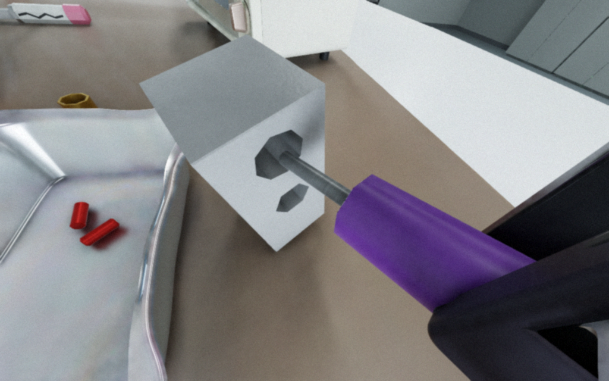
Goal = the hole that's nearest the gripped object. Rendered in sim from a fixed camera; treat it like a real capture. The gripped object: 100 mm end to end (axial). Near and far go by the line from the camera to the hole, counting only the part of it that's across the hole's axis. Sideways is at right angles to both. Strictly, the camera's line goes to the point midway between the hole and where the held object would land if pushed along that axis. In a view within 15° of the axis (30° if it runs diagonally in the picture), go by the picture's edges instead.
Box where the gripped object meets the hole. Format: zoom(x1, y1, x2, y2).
zoom(160, 81, 460, 381)
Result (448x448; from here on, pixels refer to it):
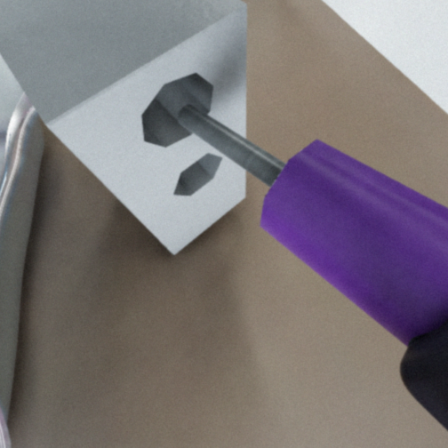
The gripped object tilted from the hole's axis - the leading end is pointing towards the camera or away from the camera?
away
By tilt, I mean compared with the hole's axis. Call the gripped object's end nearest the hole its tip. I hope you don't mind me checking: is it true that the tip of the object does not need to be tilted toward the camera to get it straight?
No
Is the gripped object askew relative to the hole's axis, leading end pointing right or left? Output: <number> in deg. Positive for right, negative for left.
-8
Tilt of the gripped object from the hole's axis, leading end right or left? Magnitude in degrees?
left, 8°
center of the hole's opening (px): (179, 113)
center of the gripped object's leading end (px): (184, 113)
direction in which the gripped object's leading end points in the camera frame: [-0.67, -0.50, 0.55]
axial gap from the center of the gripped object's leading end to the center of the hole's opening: 1.1 mm
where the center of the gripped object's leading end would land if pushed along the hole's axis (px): (182, 111)
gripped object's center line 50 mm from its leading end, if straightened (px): (331, 260)
